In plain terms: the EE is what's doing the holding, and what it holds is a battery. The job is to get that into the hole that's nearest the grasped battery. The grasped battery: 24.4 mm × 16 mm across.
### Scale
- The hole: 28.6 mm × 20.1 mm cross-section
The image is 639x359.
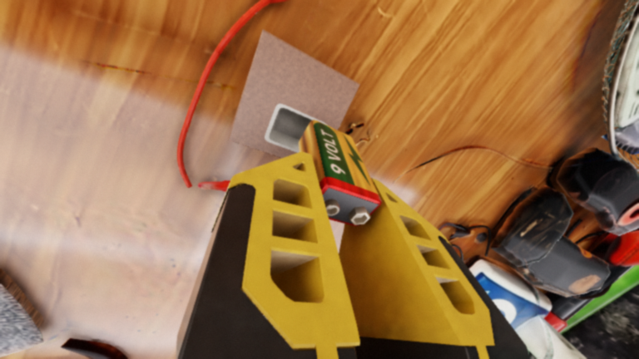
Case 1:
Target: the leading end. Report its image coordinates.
(325, 140)
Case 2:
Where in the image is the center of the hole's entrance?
(296, 132)
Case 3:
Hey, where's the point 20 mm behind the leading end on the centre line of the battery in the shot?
(332, 164)
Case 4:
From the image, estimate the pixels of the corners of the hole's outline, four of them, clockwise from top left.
(280, 106), (325, 125), (311, 155), (267, 139)
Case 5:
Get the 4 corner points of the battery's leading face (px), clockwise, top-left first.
(311, 117), (354, 137), (337, 160), (296, 144)
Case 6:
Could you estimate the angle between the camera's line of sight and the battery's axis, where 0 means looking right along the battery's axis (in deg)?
33
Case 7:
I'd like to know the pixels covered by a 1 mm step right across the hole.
1.7
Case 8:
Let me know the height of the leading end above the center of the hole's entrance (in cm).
2.44
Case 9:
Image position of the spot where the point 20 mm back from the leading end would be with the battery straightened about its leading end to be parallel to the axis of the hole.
(338, 154)
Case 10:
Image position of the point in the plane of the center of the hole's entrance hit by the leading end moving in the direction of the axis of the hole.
(314, 128)
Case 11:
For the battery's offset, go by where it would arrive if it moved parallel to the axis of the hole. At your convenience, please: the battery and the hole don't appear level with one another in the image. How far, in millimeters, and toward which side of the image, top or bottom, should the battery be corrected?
Toward the bottom, 1.5 mm
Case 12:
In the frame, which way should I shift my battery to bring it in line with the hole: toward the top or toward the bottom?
bottom
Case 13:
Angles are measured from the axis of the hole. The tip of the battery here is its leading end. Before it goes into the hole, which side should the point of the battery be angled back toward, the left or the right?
It should be angled back toward the left.
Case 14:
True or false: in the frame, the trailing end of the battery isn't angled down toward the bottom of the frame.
False
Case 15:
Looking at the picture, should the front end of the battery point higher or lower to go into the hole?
lower
